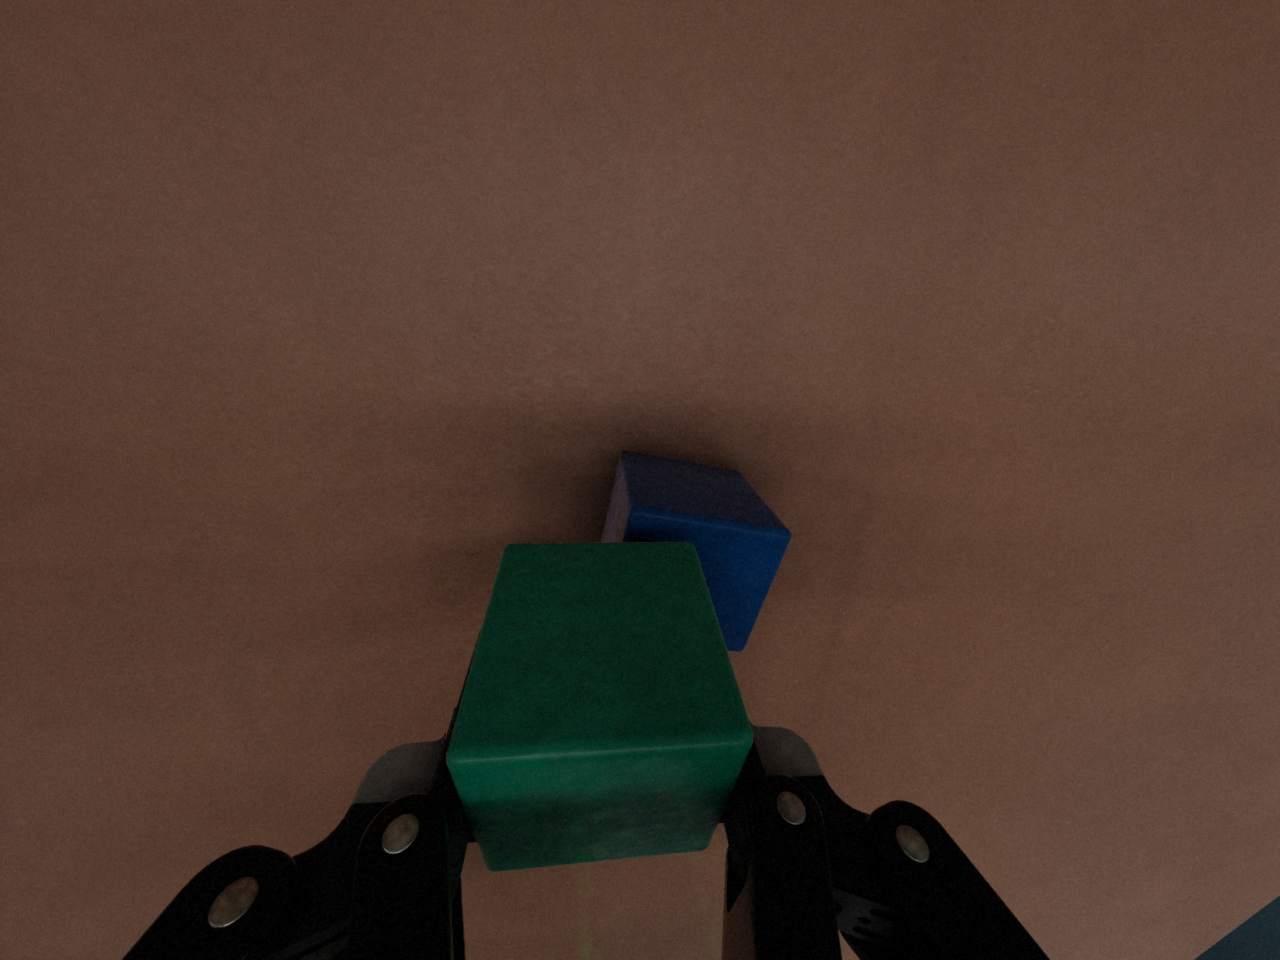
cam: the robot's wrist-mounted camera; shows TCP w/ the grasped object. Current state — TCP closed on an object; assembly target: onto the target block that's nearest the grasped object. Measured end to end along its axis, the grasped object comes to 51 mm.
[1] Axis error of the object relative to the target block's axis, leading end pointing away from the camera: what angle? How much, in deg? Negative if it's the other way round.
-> -9
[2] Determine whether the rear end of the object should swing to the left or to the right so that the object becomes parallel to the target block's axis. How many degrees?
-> right, 1 deg
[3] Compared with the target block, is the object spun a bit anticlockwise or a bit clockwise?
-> anticlockwise
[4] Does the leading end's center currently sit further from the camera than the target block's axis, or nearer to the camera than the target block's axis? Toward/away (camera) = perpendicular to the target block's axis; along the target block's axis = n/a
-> nearer
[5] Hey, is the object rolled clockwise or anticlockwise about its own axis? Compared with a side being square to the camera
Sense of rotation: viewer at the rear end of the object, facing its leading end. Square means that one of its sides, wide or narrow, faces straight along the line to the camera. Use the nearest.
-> clockwise
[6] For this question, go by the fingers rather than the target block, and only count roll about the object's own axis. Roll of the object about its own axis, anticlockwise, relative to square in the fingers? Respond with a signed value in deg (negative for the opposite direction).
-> +3
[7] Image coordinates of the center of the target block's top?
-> (694, 589)
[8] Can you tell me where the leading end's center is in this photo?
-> (600, 604)
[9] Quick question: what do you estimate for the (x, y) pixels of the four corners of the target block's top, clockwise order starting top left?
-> (632, 508), (795, 534), (743, 655), (599, 641)
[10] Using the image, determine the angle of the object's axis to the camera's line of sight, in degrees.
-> 49 deg
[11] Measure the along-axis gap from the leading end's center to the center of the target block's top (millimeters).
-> 4.2 mm
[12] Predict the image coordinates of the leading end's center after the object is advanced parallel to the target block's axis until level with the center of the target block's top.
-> (600, 594)
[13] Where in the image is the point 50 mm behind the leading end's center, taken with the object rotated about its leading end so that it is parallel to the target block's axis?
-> (603, 792)
